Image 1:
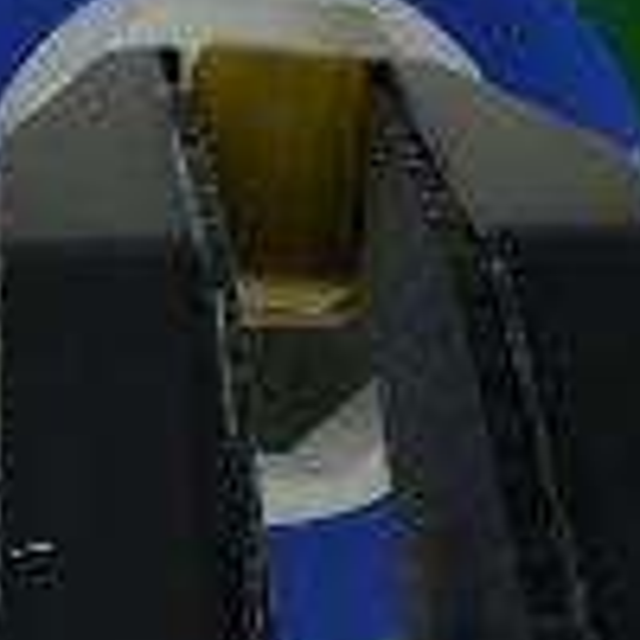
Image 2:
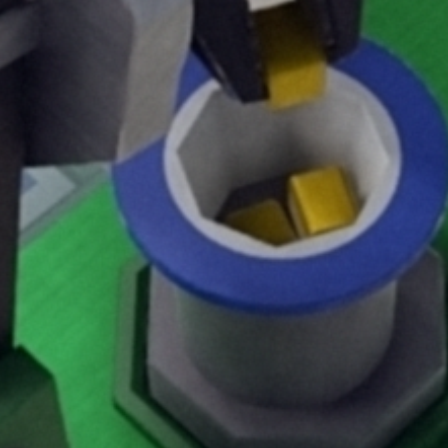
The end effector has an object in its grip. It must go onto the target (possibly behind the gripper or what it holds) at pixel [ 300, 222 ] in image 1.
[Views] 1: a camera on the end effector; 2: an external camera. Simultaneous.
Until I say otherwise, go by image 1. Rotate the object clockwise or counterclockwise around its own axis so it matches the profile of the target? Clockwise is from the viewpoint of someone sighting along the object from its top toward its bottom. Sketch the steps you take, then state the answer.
Across its bottom, its midline runs from (180, 182) to (349, 199)
Matched to the target, that would run from (179, 190) to (349, 191)
So it's rolled about 6° clockwise
Answer: Counterclockwise

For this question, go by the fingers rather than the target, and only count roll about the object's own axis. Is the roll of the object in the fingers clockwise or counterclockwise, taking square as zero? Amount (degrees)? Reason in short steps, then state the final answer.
Across its bottom, its midline runs from (180, 182) to (349, 199)
Square in the fingers, that would run from (179, 192) to (349, 189)
So it's rolled about 7° clockwise
Answer: 7 degrees clockwise

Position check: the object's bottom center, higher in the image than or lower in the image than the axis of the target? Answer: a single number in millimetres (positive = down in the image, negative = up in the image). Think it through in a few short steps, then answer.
Bottom at (264, 191), target at (300, 222)
Gap along the axis ≈ 31.9 mm
Pushed straight on, it lands at (224, 275)
Its miss has a component of 53.2 px down in the image
Scale that way ≈ 16.65 px/mm
Offset = 53.2 / 16.65 = 3.2 mm
Answer: +3.2
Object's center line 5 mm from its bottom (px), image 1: (272, 172)
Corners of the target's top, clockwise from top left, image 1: (231, 131), (364, 131), (370, 315), (235, 315)
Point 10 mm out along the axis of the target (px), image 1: (316, 196)
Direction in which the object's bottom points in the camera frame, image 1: [0.01, 0.30, 0.95]
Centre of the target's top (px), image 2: (264, 235)
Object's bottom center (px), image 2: (284, 72)
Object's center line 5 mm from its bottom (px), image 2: (283, 49)
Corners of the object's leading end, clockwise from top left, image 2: (240, 46), (300, 30), (328, 99), (267, 115)
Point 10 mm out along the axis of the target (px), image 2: (263, 197)
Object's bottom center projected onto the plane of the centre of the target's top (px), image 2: (286, 205)

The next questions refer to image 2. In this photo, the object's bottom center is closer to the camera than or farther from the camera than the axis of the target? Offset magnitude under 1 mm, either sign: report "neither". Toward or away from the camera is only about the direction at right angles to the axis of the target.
Farther
